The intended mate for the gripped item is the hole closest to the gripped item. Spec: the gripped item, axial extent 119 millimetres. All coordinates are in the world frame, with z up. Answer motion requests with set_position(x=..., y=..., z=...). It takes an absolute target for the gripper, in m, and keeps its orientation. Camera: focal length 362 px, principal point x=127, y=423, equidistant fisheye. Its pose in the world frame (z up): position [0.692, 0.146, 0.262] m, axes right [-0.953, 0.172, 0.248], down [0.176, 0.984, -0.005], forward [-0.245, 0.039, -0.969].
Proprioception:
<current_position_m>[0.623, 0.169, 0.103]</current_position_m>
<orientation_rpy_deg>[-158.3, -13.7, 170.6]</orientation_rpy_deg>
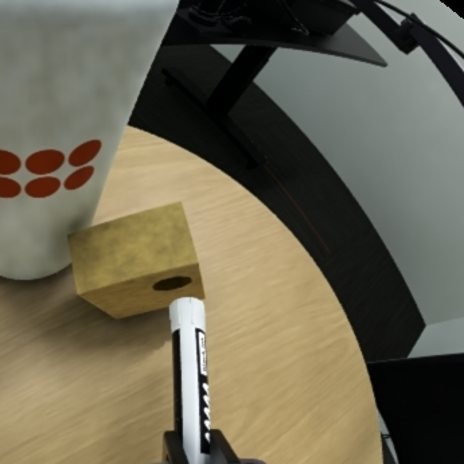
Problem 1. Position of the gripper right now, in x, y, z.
[0.623, 0.169, 0.103]
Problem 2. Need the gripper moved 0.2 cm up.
set_position(x=0.623, y=0.169, z=0.105)
